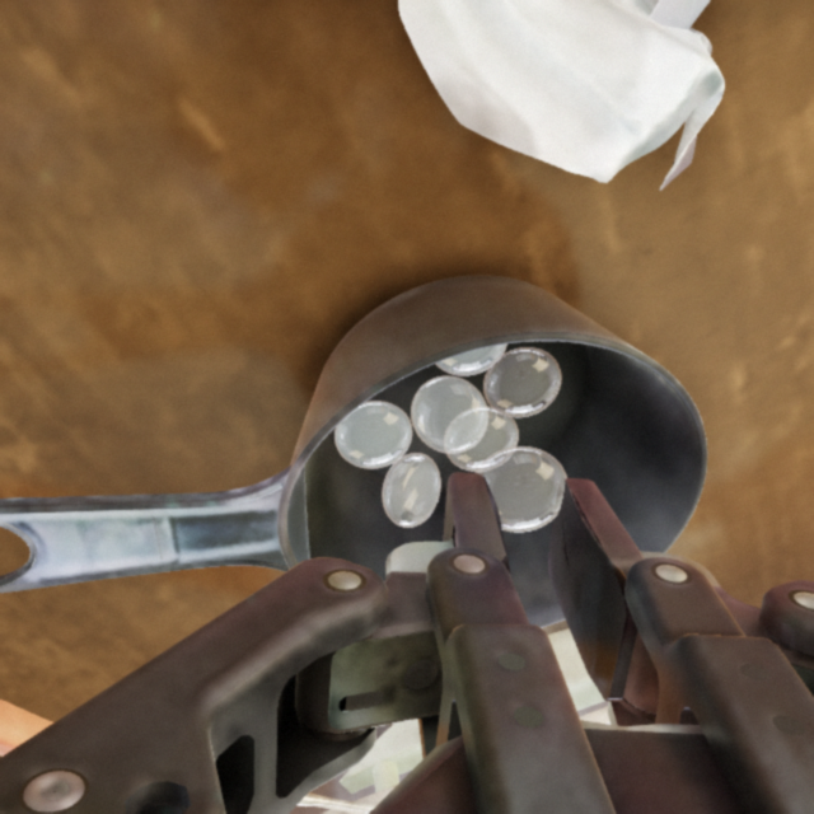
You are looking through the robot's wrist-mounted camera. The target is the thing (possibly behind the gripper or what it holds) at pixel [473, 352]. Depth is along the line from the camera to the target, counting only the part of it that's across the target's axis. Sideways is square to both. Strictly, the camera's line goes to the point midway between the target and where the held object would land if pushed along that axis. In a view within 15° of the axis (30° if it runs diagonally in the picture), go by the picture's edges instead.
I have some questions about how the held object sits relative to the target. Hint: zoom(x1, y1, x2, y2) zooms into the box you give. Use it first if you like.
zoom(310, 280, 600, 570)
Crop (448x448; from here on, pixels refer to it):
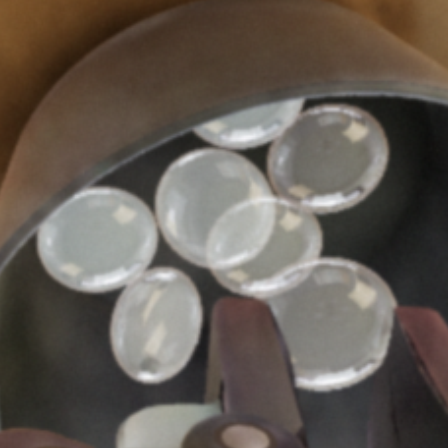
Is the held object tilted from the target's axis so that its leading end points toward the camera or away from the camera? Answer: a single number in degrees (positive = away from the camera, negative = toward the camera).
10
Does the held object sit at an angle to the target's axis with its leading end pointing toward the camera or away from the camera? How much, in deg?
10 degrees away
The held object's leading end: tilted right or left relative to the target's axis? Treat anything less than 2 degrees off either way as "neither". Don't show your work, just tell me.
Right
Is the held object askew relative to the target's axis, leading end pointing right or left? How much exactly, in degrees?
5 degrees right
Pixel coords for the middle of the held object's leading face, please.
(319, 309)
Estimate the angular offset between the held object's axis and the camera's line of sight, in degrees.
36
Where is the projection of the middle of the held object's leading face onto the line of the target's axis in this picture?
(309, 254)
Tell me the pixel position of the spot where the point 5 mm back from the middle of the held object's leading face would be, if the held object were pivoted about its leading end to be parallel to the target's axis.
(330, 335)
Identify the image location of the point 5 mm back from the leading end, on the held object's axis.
(324, 331)
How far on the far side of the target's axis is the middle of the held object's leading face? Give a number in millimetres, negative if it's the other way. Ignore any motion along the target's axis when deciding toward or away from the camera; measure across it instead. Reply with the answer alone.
9.7
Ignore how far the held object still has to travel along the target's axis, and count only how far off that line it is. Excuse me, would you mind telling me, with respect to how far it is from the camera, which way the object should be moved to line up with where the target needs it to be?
Nearer the camera
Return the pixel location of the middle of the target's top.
(251, 111)
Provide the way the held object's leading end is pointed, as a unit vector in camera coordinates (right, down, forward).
[-0.01, -0.51, 0.86]
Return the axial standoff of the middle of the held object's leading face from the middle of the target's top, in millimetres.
32.8
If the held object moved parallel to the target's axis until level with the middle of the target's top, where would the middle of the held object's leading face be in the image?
(262, 163)
